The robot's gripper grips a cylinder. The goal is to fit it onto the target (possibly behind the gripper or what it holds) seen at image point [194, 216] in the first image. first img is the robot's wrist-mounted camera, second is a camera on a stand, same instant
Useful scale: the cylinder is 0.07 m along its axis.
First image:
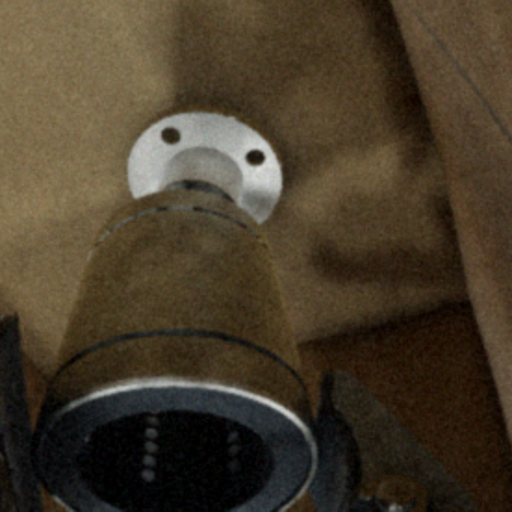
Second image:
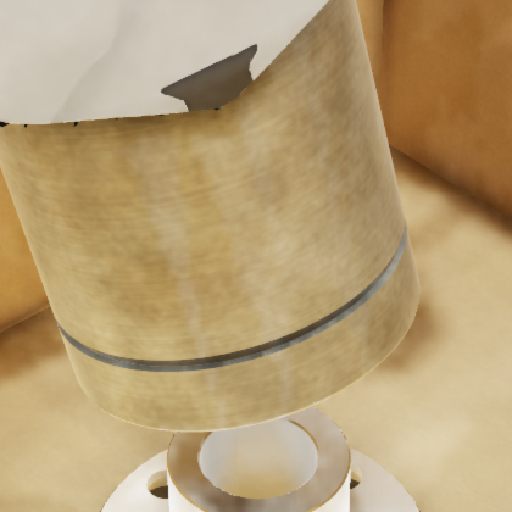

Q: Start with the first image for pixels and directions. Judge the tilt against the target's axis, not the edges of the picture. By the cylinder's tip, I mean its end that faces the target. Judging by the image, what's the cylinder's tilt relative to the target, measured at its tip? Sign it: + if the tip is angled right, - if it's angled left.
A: -7°
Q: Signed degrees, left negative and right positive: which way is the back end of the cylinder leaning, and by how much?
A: +7°
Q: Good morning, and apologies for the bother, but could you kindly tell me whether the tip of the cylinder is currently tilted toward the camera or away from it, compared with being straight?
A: Away
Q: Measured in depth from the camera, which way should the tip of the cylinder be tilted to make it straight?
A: Toward the camera
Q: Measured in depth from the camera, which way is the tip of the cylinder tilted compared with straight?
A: Away from the camera
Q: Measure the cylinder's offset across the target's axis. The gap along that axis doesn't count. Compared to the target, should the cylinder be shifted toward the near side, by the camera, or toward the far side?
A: Toward the far side, 2 mm.
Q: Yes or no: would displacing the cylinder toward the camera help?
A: No
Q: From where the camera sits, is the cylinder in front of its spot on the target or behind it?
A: in front
